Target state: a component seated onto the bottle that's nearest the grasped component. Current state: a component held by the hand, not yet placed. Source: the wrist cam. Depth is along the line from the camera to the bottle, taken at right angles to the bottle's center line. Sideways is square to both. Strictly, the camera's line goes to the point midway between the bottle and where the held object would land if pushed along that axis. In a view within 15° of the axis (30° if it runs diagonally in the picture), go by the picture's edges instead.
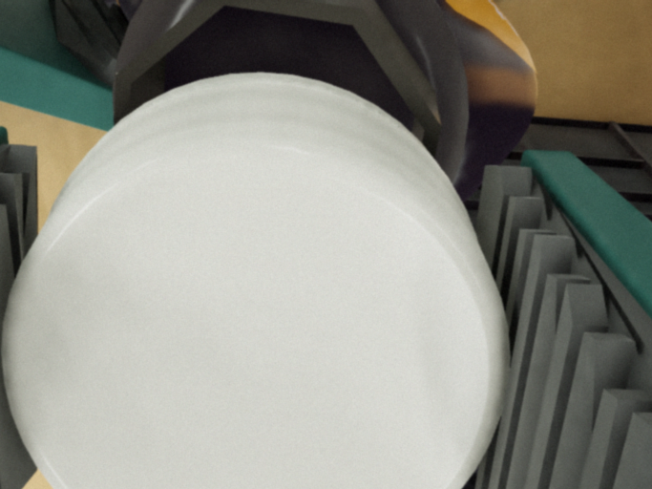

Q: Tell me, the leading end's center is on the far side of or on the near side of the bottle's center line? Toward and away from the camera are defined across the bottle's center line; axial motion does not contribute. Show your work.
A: Leading end at [261, 284], bottle at [270, 167]
Gap along the axis ≈ 7.7 mm
Pushed straight on, it lands at [272, 252]
Its miss has a component of 78.9 px to the far side
Scale that way ≈ 10.07 px/mm
Offset = 78.9 / 10.07 = 7.8 mm
So: far side
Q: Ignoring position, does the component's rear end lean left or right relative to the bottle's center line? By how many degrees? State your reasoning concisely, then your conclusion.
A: Leading end at [261, 284]
10 mm back along its center line: [258, 336]
If it were straight, that would be at [244, 335]
The difference has a component of 13.9 px right
At about 12.61 px/mm, that's 13.9 / 12.61 = 1.1 mm
Its rear end leans asin(1.1 / 10) = 6° that way, so its leading end points left
So: right, 6°
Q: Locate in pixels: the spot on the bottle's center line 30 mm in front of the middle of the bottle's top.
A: [210, 303]
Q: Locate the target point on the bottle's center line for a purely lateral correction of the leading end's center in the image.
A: [259, 193]
